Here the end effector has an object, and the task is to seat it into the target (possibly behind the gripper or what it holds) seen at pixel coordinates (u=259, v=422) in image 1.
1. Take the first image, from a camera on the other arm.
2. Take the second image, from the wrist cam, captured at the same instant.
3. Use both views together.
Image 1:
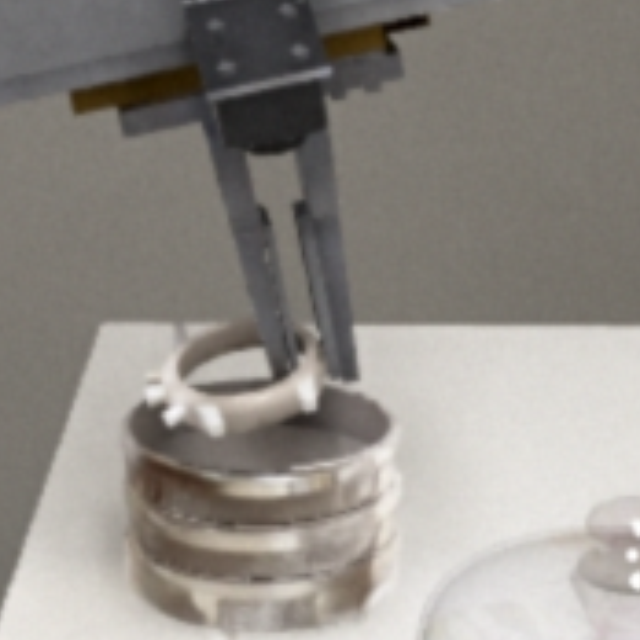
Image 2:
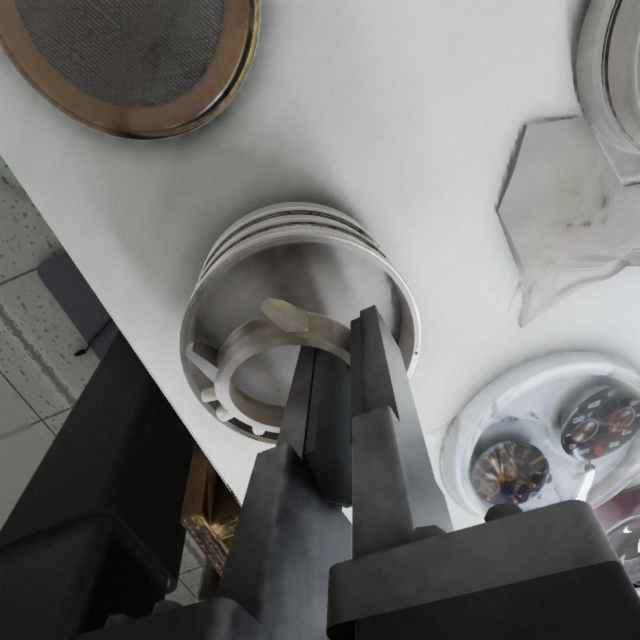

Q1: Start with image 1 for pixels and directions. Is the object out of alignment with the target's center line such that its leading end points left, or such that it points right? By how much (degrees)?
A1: Right, 9.1°
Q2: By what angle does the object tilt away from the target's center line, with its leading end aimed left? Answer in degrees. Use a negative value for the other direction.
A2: -9.1
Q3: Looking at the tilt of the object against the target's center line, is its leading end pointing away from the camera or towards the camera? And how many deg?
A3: Away, 13.4°
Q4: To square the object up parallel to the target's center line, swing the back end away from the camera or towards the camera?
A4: Away
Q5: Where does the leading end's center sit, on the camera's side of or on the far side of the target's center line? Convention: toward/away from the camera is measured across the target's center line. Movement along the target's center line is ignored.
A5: Far side
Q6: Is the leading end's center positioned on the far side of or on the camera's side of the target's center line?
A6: Far side
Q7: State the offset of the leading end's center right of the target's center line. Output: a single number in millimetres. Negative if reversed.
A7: -2.9
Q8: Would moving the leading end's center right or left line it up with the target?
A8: Right
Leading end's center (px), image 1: (247, 389)
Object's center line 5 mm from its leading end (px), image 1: (244, 372)
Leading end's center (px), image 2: (292, 364)
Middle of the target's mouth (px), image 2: (303, 351)
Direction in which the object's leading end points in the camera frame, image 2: [-0.06, -0.67, 0.74]
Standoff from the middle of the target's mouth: 7.9 mm
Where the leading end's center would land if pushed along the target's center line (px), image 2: (291, 349)
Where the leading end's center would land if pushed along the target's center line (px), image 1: (247, 419)
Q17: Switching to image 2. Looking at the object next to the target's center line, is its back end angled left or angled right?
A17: Left
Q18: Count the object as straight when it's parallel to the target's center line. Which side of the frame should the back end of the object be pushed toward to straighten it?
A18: Right
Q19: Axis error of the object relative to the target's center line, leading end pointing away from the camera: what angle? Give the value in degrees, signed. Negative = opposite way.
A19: -15.6
